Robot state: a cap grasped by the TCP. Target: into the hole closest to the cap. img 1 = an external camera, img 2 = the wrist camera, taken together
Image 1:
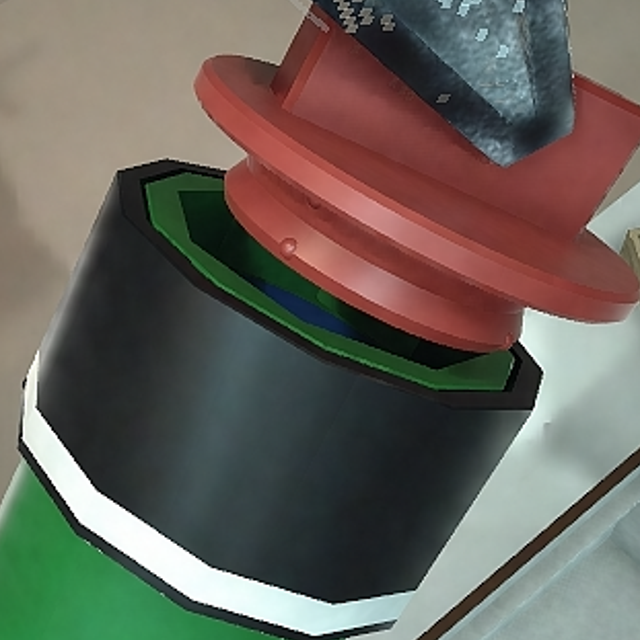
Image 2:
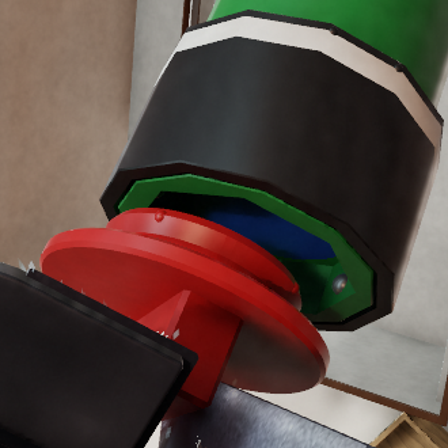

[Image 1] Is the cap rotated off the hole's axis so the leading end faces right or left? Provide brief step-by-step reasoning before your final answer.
Leading end at (365, 260)
10 mm back along its center line: (405, 191)
If it were straight, that would be at (403, 190)
The difference has a component of 2.2 px right
At about 8.33 px/mm, that's 2.2 / 8.33 = 0.3 mm
Its tail end leans asin(0.3 / 10) = 2° that way, so its leading end points left
Answer: Left
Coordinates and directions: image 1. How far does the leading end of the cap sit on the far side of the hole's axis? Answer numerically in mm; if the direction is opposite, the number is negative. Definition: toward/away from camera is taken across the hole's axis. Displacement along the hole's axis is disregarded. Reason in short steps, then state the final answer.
Image 1: leading end at (365, 260), hole at (331, 270)
Image 2: leading end at (204, 263), hole at (242, 256)
Let g be the gap along the axis, d the offset away from image 1's camera, and s the offset to the right in image 1
s ≈ 3.2 mm
In image 1 it looks 3.0 mm out along the axis: 0.96 g + 0.29 d = 3.0
In image 2 it looks -6.3 mm across the axis (right is positive): 0.81 d - 0.59 s = -6.3
Solving: g = 4.8 mm, d = -5.4 mm
Answer: -5.4
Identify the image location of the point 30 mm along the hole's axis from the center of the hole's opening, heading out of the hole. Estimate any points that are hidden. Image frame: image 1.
(443, 62)
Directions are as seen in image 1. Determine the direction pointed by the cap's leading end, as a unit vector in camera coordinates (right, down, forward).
[-0.42, 0.84, 0.35]
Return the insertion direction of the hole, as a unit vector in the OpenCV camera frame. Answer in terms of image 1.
[-0.39, 0.85, 0.36]
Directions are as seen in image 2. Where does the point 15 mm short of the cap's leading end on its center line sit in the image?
(175, 331)
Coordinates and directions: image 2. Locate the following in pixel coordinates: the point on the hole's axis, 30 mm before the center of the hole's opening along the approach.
(187, 393)
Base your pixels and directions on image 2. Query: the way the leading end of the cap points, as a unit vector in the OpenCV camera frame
[0.37, -0.85, 0.37]
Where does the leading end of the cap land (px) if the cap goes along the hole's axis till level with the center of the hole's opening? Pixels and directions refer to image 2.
(213, 243)
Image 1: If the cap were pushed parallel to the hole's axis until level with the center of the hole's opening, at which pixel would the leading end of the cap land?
(347, 292)
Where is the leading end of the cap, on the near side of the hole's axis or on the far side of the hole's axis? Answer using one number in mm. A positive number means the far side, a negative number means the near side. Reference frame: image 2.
-0.6
